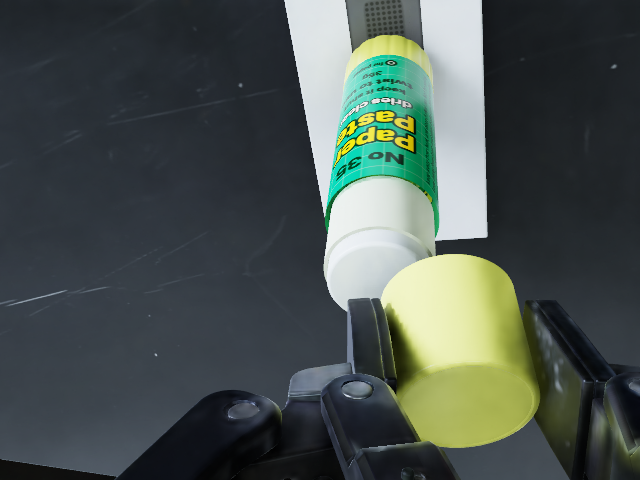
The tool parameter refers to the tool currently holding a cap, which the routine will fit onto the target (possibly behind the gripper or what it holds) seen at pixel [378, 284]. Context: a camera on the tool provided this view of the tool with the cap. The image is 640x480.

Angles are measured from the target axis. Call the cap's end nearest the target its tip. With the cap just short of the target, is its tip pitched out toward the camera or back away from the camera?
Out toward the camera
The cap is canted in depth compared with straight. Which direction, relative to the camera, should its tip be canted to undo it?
Away from the camera
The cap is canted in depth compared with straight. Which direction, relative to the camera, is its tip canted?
Toward the camera
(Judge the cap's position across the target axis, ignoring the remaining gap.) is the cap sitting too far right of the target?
yes
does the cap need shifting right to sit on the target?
no
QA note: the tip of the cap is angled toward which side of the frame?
Left
